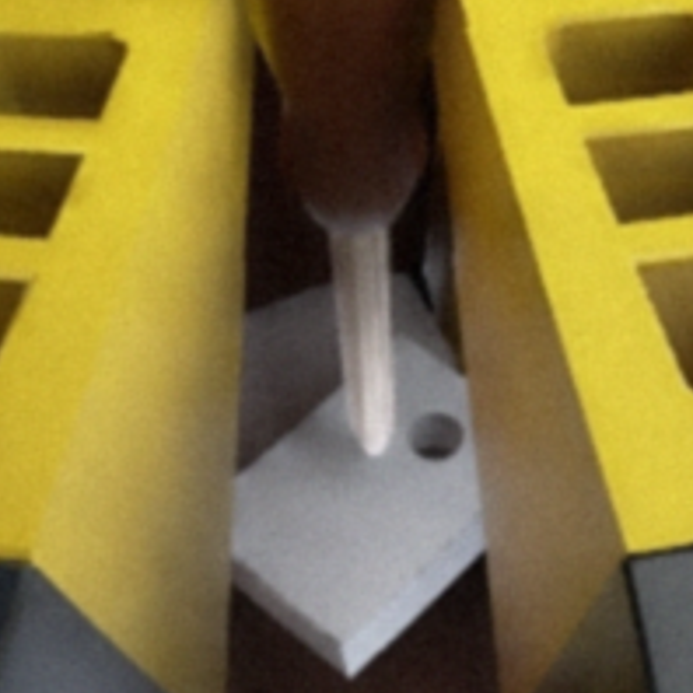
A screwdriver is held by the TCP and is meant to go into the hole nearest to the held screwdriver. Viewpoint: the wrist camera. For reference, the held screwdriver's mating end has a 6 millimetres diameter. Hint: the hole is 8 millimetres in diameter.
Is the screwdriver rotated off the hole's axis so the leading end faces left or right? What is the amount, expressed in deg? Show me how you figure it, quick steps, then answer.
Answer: Leading end at (374, 445)
50 mm back along its center line: (363, 292)
If it were straight, that would be at (362, 298)
The difference has a component of 1.6 px right
At about 9.46 px/mm, that's 1.6 / 9.46 = 0.2 mm
Its rear end leans asin(0.2 / 50) = 0° that way
Final answer: 0 degrees
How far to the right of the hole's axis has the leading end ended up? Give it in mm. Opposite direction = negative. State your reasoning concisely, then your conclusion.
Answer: Leading end at (374, 445), hole at (435, 436)
Gap along the axis ≈ 4.6 mm
Pushed straight in, it lands at (375, 455)
Its miss has a component of 60.4 px left
Scale that way ≈ 7.19 px/mm
Offset = 60.4 / 7.19 = 8.4 mm
Final answer: -8.4
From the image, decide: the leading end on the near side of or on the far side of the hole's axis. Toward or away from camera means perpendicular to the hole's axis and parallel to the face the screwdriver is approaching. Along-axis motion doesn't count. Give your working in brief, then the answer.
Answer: Leading end at (374, 445), hole at (435, 436)
Gap along the axis ≈ 4.6 mm
Pushed straight in, it lands at (375, 455)
Its miss has a component of 17.9 px to the near side
Scale that way ≈ 6.04 px/mm
Offset = 17.9 / 6.04 = 3.0 mm
Final answer: near side
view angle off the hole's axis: 20 degrees
